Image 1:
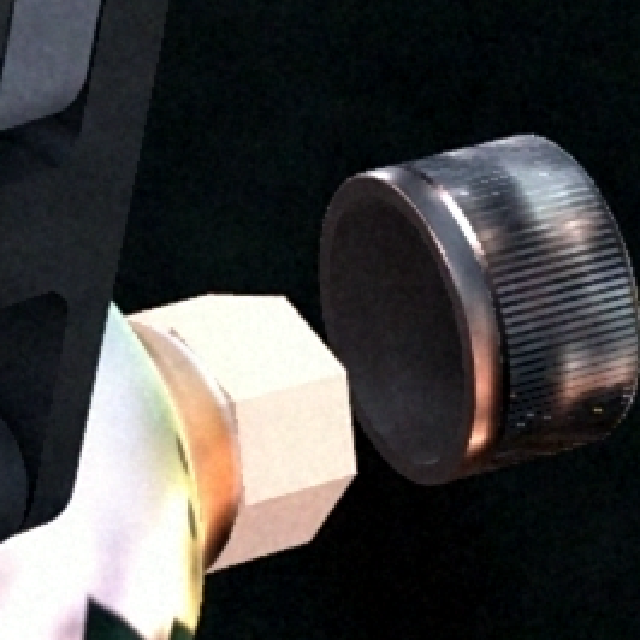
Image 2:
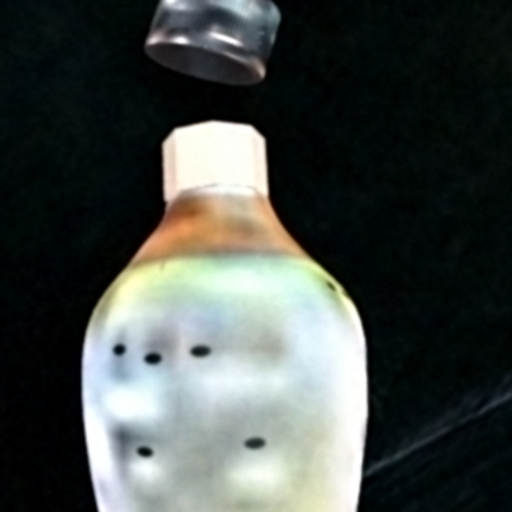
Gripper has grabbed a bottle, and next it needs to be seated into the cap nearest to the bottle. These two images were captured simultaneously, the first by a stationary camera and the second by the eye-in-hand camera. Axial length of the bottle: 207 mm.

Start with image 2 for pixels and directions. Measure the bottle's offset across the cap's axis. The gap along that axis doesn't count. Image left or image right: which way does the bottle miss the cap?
Image right
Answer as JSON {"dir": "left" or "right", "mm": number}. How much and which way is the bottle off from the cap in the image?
{"dir": "right", "mm": 8}
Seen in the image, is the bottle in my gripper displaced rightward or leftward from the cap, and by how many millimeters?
Rightward, 8 mm
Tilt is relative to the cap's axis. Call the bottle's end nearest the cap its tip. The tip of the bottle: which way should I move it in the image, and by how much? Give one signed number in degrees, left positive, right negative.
-16.4°
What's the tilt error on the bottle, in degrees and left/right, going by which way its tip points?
16.4° left
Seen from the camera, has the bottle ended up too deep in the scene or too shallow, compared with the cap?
Too shallow
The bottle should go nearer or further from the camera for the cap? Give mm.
Further, 1 mm.
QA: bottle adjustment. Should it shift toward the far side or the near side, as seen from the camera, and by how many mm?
Far side, 1 mm
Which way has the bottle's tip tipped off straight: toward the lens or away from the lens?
Away from the lens, by 13.7°.
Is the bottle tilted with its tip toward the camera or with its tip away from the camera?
It's tilted 13.7° with its tip away from the camera.
